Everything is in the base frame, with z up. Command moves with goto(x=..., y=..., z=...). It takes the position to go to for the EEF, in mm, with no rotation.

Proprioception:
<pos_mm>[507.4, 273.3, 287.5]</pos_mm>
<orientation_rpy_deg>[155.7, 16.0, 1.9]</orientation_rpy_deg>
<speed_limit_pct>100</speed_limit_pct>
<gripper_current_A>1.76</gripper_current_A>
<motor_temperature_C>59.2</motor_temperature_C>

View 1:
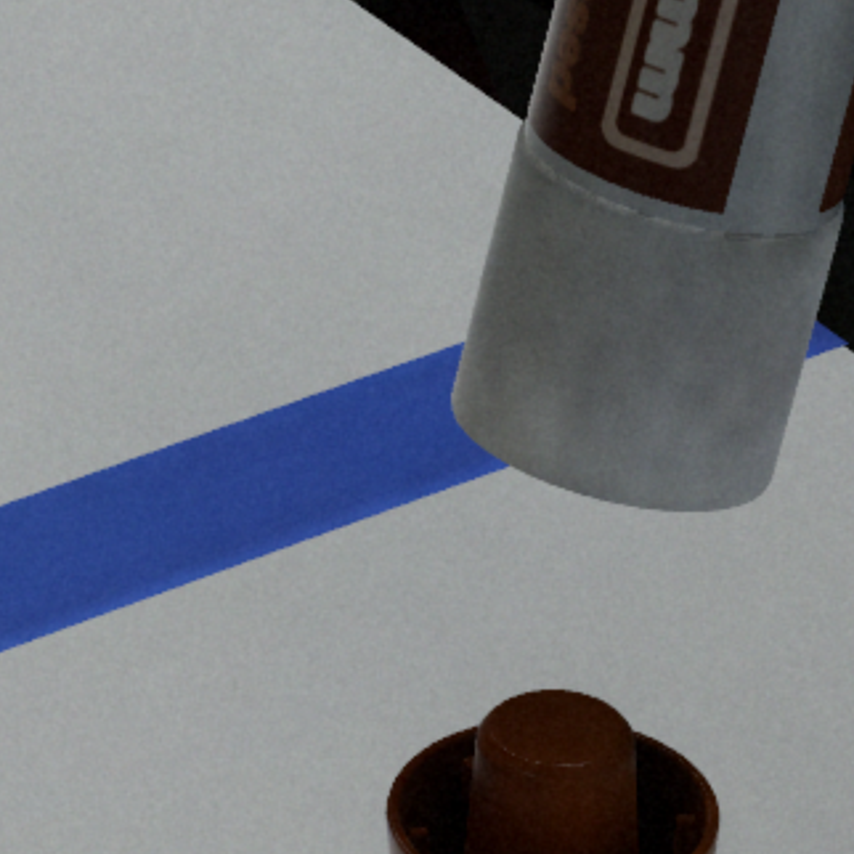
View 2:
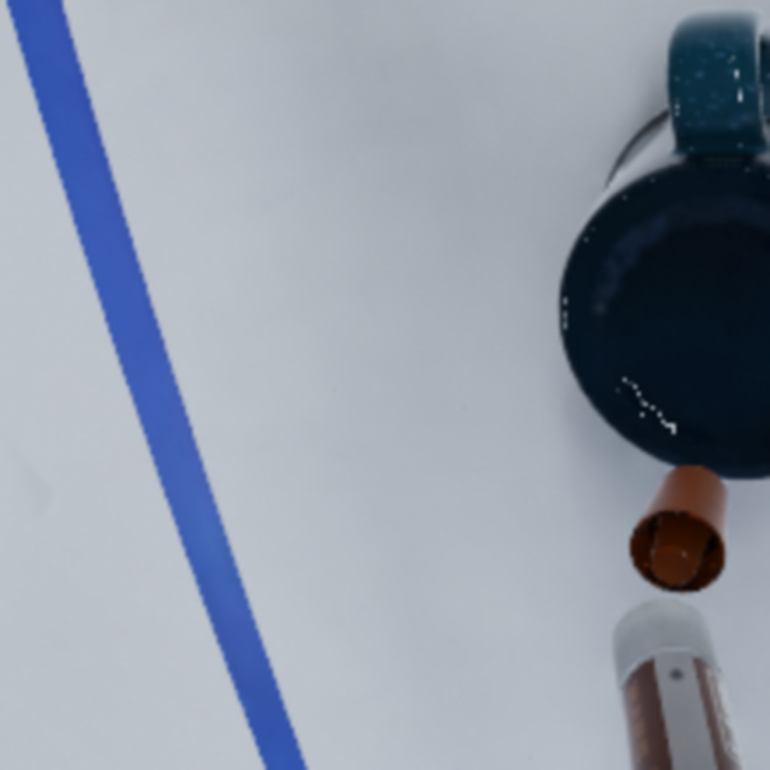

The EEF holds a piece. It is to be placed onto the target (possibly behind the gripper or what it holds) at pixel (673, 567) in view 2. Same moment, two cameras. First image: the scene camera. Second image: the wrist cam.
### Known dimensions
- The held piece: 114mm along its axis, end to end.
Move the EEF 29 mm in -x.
goto(x=478.4, y=273.3, z=287.5)
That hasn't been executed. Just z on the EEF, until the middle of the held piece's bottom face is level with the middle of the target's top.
goto(x=507.4, y=273.3, z=267.5)
